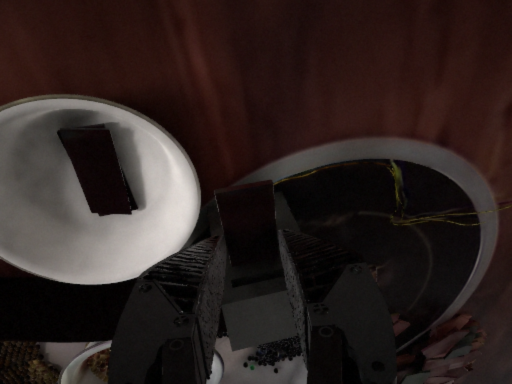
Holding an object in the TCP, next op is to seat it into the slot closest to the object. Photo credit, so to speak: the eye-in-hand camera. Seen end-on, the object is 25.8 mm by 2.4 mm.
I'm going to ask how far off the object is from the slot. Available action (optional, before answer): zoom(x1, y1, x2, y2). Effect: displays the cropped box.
zoom(140, 150, 360, 370)
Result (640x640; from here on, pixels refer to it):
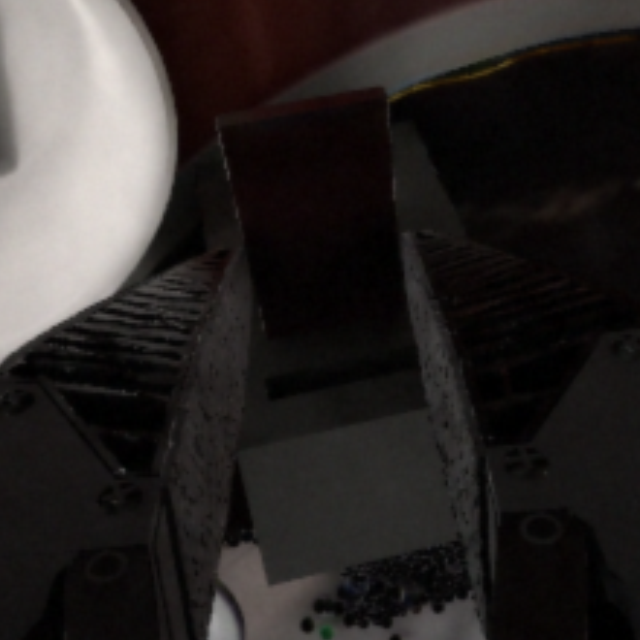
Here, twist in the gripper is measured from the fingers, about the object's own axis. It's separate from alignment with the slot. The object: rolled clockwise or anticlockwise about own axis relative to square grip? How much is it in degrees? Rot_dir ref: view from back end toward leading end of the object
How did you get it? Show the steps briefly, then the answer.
Across its leading end, its midline runs from [266, 336] to [403, 310]
Square in the fingers, that would run from [265, 330] to [404, 316]
So it's rolled about 7° anticlockwise
Answer: 7° anticlockwise
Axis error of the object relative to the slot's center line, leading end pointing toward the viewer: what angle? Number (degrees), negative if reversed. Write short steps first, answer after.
Leading end at [335, 323]
50 mm back along its center line: [306, 131]
If it were straight, that would be at [304, 99]
The difference has a component of 28.7 px toward the viewer
At about 3.74 px/mm, that's 28.7 / 3.74 = 7.7 mm
Its back end leans asin(7.7 / 50) = 9° that way, so its leading end points away from the viewer
Answer: -9
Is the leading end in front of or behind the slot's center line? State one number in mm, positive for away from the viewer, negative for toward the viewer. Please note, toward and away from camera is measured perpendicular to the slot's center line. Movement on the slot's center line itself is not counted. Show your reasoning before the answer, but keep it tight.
Leading end at [335, 323], slot at [346, 371]
Gap along the axis ≈ 2.7 mm
Pushed straight in, it lands at [336, 333]
Its miss has a component of 39.5 px away from the viewer
Scale that way ≈ 4.18 px/mm
Offset = 39.5 / 4.18 = 9.4 mm
Answer: 9.4
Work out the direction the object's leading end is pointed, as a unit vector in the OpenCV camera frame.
[0.08, 0.71, 0.70]
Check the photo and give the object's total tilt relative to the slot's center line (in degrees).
9
